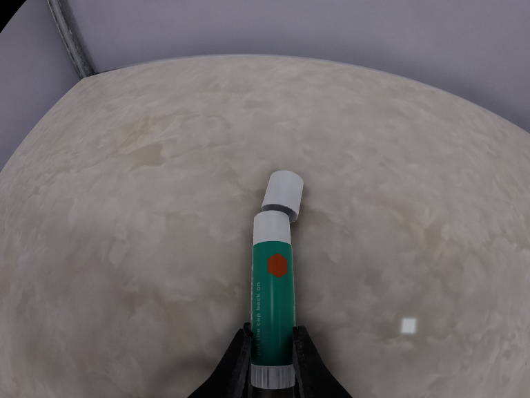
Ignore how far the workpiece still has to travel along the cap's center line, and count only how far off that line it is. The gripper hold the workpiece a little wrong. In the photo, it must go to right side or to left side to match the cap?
Right side

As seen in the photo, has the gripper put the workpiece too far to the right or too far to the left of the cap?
It has put it too far to the left.

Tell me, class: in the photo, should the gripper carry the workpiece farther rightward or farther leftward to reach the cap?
It should carry it farther rightward.

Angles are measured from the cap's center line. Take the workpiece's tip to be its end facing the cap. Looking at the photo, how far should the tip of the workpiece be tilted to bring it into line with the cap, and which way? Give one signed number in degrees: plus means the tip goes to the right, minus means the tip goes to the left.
14°

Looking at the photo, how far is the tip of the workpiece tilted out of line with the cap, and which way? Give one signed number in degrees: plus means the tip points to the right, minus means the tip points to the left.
-14°

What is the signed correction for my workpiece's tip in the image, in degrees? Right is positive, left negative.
14°
